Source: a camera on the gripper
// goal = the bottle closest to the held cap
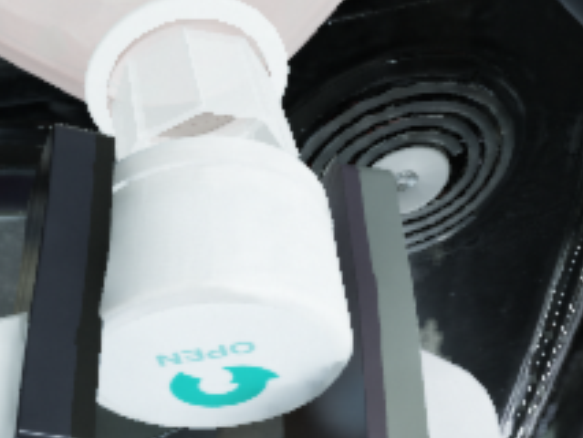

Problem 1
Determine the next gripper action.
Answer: Swing the held cap's rear end 4° to the right, pivoting on its leading end. Shift the held cap 2 mm to the right and 5 mm further from the camera. Then slide it straight on.
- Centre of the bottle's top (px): [210, 171]
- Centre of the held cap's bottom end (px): [203, 224]
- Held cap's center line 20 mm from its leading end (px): [218, 360]
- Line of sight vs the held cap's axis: 50°
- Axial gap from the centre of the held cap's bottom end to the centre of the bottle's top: 13 mm
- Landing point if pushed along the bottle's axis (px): [188, 151]
